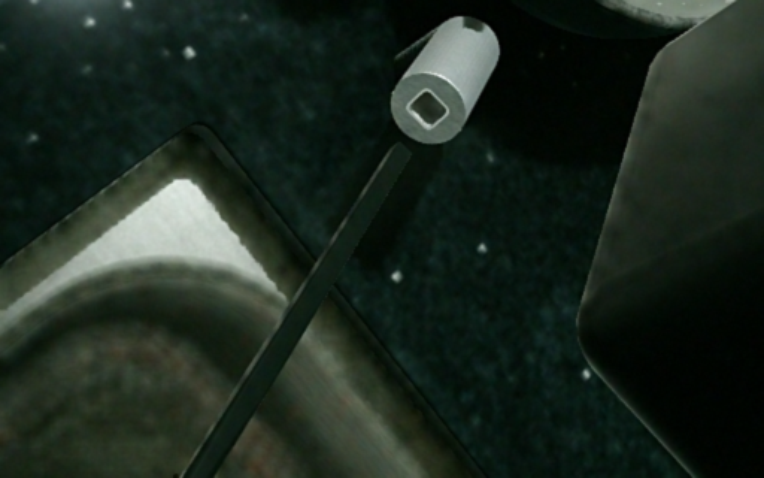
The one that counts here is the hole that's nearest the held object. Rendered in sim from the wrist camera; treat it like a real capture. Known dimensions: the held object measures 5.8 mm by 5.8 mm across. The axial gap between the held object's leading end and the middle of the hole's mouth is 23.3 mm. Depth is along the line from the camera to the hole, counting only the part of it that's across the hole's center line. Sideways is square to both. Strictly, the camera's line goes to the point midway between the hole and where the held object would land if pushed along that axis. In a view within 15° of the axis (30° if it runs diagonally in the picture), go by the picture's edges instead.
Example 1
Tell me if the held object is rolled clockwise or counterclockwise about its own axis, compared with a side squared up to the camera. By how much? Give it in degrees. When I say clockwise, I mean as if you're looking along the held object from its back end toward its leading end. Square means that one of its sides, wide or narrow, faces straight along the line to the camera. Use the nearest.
Clockwise, 14.8°

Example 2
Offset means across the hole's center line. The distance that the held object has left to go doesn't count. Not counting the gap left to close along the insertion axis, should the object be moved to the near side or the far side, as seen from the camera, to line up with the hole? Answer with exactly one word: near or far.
near

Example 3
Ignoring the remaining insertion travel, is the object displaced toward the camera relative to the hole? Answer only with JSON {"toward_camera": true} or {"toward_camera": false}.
{"toward_camera": false}

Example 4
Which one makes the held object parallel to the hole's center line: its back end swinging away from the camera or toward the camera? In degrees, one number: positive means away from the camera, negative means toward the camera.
+0.8
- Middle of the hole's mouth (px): (427, 109)
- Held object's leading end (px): (400, 151)
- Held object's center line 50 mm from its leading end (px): (345, 239)
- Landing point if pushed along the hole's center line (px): (422, 117)
